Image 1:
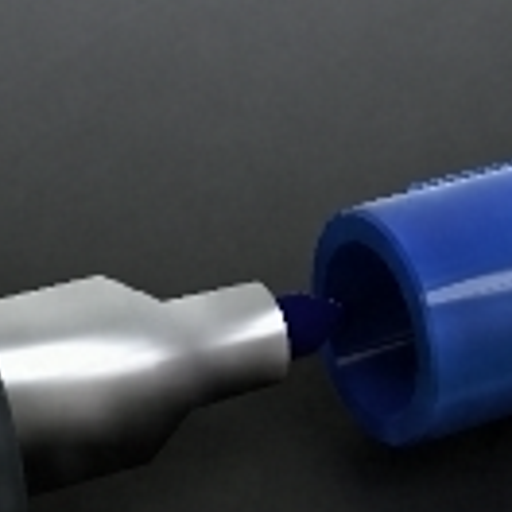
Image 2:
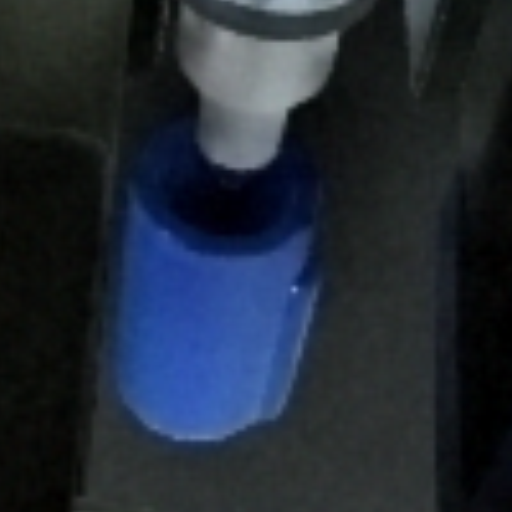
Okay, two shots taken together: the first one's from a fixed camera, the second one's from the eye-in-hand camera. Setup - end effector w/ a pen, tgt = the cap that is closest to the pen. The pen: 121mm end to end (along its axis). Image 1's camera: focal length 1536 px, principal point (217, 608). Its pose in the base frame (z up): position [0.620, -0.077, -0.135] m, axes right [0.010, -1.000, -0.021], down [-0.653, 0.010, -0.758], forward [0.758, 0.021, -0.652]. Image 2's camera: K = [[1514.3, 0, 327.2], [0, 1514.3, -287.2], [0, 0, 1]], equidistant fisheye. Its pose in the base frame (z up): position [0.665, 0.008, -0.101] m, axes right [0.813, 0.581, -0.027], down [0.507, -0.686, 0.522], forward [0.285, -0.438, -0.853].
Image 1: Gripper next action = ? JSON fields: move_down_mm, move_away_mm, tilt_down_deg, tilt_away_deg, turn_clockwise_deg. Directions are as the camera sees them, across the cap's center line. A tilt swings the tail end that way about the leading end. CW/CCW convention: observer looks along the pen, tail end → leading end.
{"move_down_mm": 1.8, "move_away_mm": 0.9, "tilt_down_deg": 1, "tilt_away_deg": 0, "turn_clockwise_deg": 0}
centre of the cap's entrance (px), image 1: (368, 331)
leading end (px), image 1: (343, 312)
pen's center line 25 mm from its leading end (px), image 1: (13, 399)
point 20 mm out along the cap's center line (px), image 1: (115, 403)
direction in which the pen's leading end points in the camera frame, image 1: [0.90, -0.29, 0.32]
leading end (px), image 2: (229, 183)
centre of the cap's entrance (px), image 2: (226, 180)
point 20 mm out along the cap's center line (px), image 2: (252, 27)
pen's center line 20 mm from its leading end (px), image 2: (258, 29)
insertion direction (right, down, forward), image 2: [-0.15, 0.84, 0.52]
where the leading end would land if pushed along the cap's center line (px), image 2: (227, 197)
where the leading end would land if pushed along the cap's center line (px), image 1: (368, 305)
